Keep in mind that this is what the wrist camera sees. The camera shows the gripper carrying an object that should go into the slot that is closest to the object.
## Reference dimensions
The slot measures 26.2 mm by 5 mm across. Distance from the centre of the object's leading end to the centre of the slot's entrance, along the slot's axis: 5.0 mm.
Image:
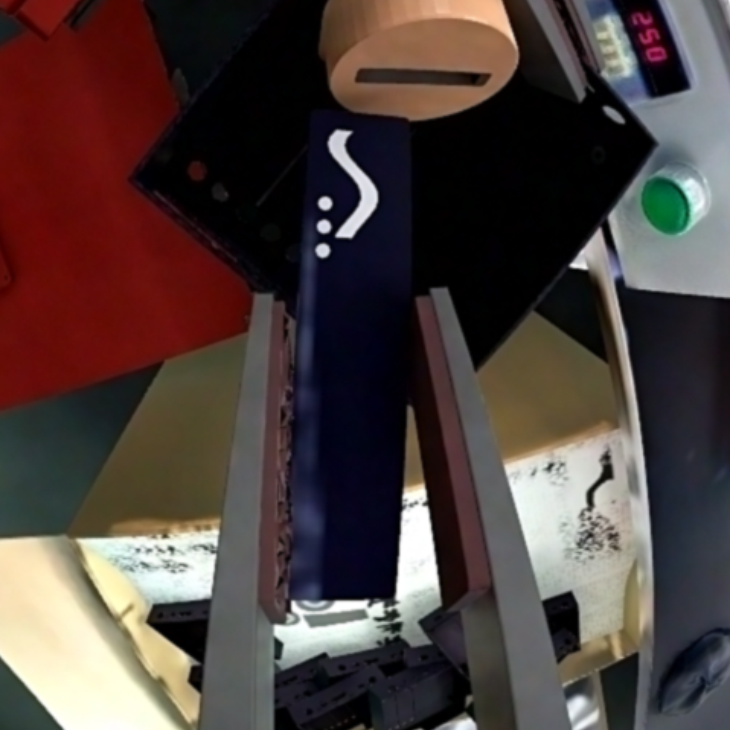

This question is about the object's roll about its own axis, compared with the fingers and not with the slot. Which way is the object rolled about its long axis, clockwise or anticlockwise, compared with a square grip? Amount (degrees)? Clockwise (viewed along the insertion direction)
5.4° clockwise

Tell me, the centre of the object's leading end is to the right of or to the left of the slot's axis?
Left

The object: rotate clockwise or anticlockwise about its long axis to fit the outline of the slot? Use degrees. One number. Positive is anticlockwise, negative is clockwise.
-2.3

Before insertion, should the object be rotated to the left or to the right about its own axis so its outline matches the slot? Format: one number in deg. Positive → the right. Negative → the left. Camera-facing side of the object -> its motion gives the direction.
+2.3

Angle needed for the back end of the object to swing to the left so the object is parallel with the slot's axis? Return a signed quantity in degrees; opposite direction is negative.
-7.5

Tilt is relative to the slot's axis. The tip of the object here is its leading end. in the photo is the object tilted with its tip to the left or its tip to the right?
right

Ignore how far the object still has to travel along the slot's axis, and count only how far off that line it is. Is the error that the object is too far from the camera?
Yes

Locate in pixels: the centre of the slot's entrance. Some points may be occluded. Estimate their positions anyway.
(425, 77)

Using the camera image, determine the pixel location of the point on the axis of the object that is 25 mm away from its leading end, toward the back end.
(357, 220)

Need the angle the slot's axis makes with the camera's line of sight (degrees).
59.1
